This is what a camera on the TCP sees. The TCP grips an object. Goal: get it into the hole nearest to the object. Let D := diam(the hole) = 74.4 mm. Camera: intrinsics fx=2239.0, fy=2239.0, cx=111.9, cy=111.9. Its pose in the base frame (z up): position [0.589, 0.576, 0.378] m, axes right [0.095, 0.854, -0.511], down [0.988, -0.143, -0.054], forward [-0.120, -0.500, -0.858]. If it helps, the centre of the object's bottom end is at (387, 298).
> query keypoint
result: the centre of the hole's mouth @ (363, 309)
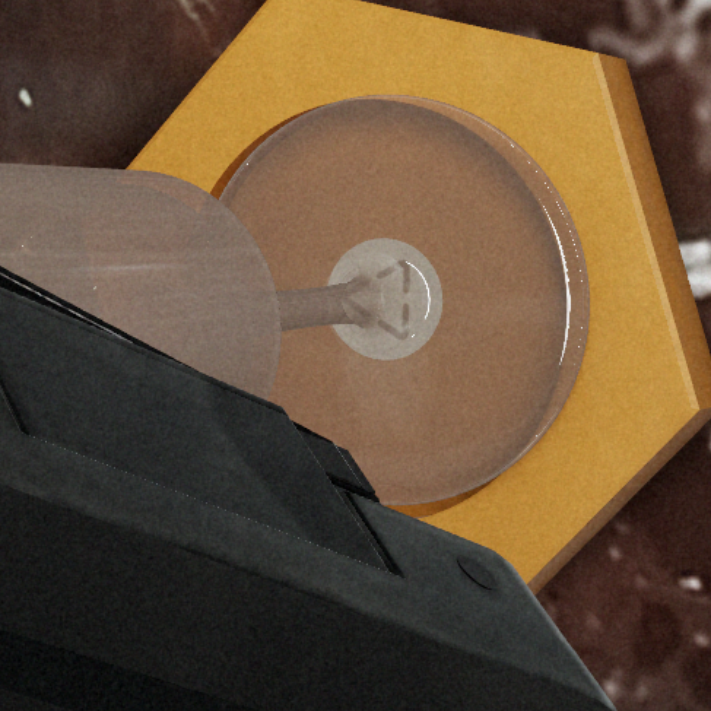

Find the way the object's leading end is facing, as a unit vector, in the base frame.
[-0.03, -0.09, -1.00]
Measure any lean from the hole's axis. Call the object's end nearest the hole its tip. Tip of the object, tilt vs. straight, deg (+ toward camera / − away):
-5.3°
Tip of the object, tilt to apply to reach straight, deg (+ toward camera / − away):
5.3°
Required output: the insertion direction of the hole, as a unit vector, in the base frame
[0.00, 0.00, -1.00]
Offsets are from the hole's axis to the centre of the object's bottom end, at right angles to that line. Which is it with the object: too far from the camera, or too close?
Too close to the camera, 7.1 mm.
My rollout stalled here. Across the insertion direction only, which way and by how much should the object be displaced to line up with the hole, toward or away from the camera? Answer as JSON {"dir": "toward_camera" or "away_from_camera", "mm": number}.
{"dir": "away_from_camera", "mm": 7.1}
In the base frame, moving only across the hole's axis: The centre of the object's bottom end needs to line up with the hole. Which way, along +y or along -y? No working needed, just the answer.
-y
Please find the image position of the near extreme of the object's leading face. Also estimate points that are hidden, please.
(589, 288)
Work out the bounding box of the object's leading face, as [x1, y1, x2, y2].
[199, 94, 590, 504]
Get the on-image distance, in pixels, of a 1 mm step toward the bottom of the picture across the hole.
5.7
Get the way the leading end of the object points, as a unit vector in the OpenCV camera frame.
[0.43, 0.04, 0.90]
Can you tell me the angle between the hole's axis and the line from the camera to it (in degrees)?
24.4
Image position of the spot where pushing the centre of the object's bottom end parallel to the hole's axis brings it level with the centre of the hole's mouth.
(400, 298)
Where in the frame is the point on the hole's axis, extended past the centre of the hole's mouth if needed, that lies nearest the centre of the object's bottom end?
(350, 310)
